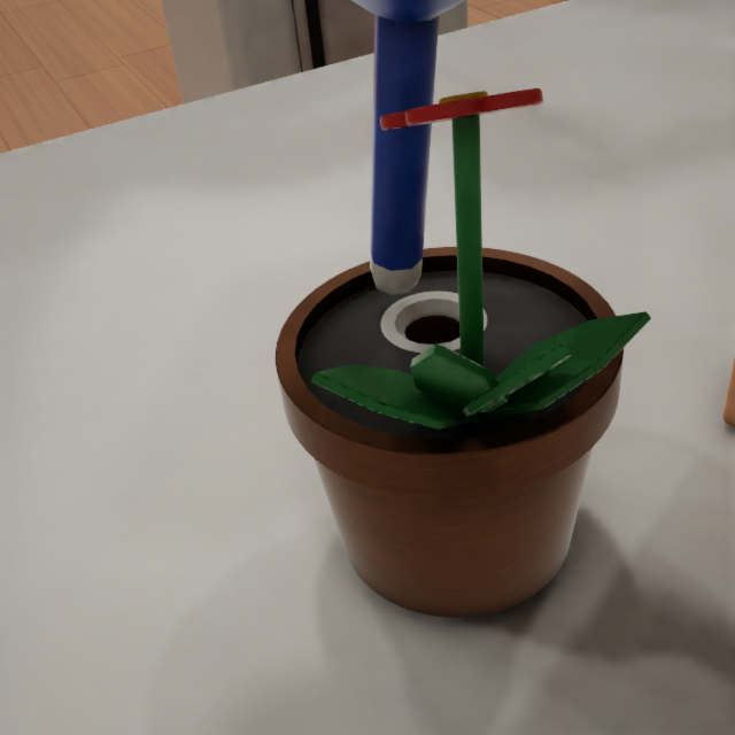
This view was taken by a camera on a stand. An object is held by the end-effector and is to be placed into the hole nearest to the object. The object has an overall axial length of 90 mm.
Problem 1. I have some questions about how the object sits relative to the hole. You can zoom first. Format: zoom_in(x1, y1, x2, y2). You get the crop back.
zoom_in(280, 140, 570, 430)
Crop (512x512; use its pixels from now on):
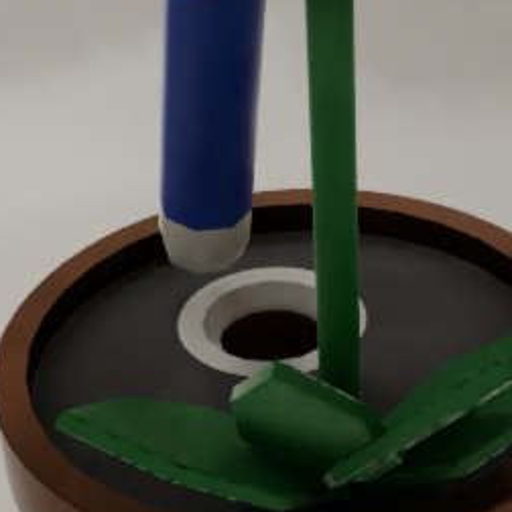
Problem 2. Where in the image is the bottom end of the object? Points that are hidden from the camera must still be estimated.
(203, 251)
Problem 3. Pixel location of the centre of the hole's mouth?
(271, 319)
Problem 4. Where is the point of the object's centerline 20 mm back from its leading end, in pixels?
(209, 107)
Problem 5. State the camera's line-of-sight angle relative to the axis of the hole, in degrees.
55
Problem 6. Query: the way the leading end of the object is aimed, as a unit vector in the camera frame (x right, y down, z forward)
[-0.01, 0.72, 0.69]
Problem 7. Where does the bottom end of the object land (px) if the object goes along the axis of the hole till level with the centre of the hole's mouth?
(206, 294)
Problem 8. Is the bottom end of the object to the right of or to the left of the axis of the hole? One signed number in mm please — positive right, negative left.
-7
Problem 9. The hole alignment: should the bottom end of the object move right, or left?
right
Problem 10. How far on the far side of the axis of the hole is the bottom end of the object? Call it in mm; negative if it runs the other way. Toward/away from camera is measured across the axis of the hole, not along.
6
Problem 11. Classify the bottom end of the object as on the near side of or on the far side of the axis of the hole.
far side
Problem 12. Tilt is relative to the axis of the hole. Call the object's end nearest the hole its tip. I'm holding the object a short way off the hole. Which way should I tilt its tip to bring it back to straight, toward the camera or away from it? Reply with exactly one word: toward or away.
toward
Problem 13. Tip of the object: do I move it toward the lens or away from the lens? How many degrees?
Toward the lens, 6°
